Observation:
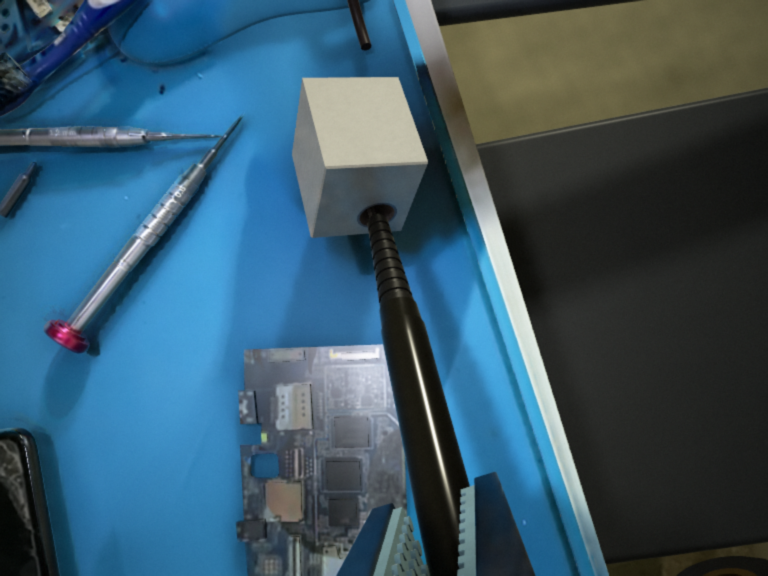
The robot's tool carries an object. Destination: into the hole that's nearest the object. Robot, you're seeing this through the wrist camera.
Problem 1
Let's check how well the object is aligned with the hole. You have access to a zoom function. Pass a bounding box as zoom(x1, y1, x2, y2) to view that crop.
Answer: zoom(330, 160, 450, 280)
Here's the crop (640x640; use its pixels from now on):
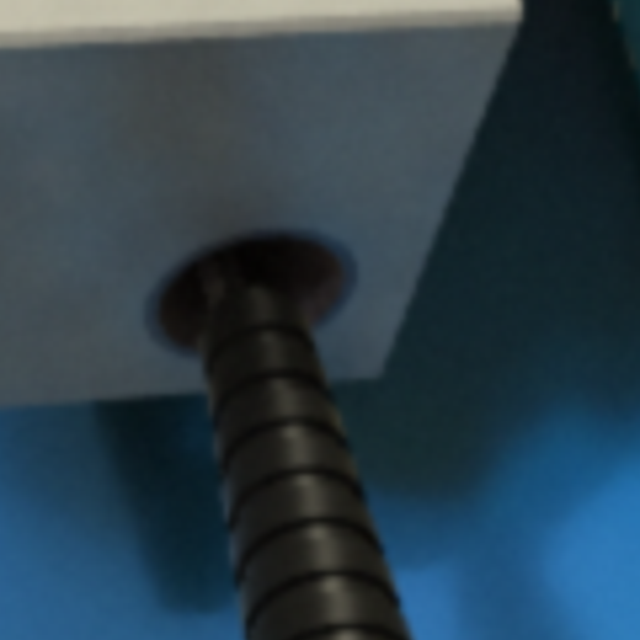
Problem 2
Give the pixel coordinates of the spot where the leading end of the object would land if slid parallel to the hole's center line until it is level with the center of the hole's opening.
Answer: (237, 274)
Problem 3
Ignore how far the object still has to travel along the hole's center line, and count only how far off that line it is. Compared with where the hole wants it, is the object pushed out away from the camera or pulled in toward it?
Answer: Pulled in
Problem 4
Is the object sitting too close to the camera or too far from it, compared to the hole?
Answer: Too close
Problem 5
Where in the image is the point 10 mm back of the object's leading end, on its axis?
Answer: (279, 439)
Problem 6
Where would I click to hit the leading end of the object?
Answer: (250, 317)
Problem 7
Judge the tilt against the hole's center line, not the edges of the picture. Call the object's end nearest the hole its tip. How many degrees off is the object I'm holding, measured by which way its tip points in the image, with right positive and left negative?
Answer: 2°
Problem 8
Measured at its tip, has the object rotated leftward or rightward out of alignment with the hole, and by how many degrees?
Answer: Rightward, 2°
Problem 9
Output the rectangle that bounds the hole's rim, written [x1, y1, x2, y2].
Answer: [157, 236, 344, 353]
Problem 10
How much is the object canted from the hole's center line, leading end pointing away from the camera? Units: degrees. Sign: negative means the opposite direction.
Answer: 12
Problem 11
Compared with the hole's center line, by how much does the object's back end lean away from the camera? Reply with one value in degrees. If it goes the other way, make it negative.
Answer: -12
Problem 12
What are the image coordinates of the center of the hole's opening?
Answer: (251, 296)
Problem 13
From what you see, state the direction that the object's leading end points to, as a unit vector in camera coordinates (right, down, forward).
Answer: [-0.17, -0.75, 0.64]
